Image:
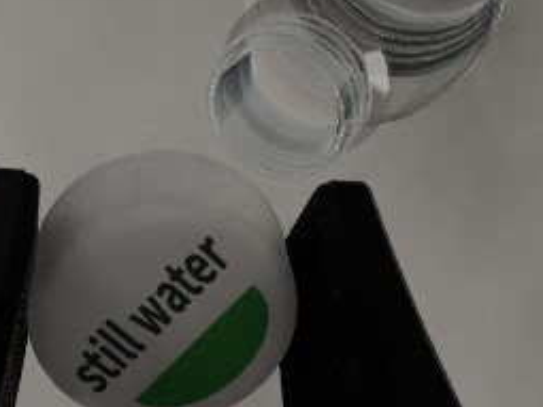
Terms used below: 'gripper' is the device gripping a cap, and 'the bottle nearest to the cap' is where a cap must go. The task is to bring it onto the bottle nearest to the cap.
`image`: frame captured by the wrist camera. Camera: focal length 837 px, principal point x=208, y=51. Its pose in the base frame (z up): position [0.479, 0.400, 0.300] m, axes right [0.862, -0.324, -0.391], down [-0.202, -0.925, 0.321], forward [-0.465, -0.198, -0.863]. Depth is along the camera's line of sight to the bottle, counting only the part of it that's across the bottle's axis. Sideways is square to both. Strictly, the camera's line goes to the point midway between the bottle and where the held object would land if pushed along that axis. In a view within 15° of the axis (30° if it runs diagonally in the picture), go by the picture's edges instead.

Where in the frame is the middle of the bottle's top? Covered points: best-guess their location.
x=273, y=113
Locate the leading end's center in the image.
x=161, y=260
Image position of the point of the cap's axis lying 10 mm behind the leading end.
x=163, y=311
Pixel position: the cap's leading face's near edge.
x=225, y=162
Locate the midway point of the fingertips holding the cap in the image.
x=166, y=227
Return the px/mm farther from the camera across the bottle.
5.1
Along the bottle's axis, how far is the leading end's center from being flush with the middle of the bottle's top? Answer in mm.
42.0 mm
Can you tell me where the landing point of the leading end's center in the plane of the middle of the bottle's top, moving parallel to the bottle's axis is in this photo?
x=270, y=126
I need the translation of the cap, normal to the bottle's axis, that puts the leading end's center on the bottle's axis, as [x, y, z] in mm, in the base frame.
[1.3, 2.3, 0.0]
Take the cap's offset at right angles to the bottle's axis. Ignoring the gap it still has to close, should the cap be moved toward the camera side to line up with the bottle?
Yes
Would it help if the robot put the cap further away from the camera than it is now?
No
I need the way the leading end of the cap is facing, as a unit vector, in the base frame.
[-0.43, 0.17, -0.89]
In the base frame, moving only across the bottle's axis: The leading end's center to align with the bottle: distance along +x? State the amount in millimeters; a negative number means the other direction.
1.3
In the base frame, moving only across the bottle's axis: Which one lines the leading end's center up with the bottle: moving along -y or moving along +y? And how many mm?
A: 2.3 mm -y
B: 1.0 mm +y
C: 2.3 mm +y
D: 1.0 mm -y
C
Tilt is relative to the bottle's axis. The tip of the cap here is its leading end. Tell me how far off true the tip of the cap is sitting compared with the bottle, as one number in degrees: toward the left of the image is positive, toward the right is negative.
23°
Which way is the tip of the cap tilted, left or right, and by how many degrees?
Left, 23 degrees
